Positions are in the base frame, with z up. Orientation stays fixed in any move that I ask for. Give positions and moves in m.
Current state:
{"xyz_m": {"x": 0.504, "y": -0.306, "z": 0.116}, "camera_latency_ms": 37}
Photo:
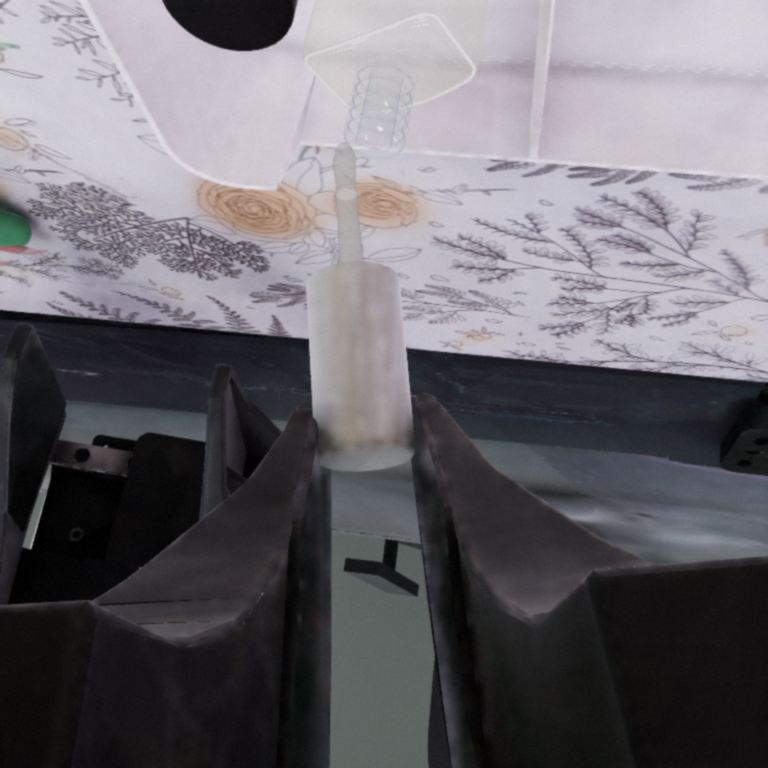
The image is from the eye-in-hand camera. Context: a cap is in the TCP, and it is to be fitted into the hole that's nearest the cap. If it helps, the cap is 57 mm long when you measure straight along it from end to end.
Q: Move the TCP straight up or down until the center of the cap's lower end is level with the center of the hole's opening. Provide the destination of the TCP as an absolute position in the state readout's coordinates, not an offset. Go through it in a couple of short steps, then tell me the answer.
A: Now at {"x": 0.504, "y": -0.306, "z": 0.116}
Move by {"x": 0.000, "y": 0.000, "z": -0.004}
x: 0.504 + 0.000 = 0.504
y: -0.306 + 0.000 = -0.306
z: 0.116 - 0.004 = 0.112
So: {"x": 0.504, "y": -0.306, "z": 0.112}
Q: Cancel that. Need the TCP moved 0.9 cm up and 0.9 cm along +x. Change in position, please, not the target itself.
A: {"x": 0.009, "y": 0.000, "z": 0.009}
